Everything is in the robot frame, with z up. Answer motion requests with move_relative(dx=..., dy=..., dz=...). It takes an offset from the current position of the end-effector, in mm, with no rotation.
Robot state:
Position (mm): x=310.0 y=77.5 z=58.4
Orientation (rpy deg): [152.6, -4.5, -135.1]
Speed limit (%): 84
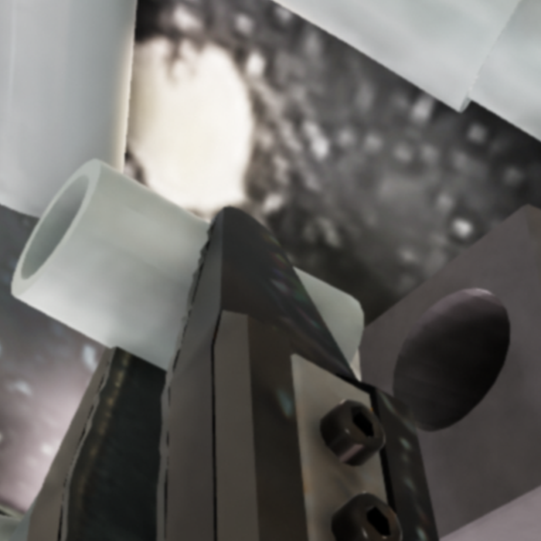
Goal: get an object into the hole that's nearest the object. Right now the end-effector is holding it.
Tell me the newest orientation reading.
[152.6, -4.5, -135.1]
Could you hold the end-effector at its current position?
move_relative(dx=0.0, dy=0.0, dz=0.0)
